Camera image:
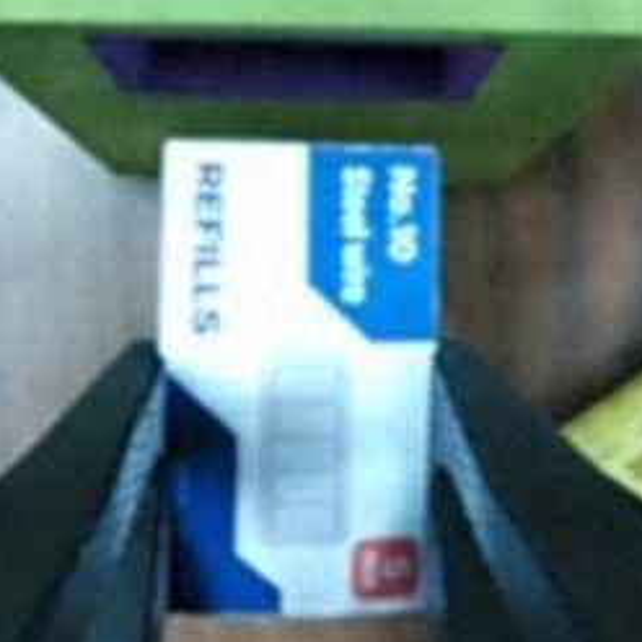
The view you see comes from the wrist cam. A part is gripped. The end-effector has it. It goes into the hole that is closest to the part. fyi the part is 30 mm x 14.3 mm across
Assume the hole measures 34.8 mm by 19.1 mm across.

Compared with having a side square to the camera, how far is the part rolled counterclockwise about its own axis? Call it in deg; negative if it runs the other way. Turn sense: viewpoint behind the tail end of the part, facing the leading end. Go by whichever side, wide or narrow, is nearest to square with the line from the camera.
-5
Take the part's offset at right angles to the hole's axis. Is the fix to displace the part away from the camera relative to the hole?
No
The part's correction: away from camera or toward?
Toward the camera.
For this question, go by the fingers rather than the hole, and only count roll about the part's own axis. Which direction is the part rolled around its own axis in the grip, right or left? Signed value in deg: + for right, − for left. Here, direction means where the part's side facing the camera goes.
4
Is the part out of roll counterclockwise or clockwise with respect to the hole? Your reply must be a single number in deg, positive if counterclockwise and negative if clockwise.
-6
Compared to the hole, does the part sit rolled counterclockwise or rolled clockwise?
clockwise
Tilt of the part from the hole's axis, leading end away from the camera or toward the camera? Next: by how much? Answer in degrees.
3° toward
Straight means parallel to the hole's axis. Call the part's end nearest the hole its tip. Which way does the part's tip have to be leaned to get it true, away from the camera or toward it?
Away
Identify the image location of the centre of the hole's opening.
[294, 70]
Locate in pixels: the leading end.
[297, 153]
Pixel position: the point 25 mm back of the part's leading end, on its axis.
[294, 368]
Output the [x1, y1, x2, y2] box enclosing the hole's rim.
[112, 38, 476, 97]
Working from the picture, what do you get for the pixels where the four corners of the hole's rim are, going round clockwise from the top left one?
[112, 38], [476, 45], [446, 97], [146, 91]
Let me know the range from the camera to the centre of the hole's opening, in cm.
9.2 cm
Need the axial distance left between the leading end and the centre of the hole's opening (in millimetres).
6
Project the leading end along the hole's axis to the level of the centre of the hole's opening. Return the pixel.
[299, 101]
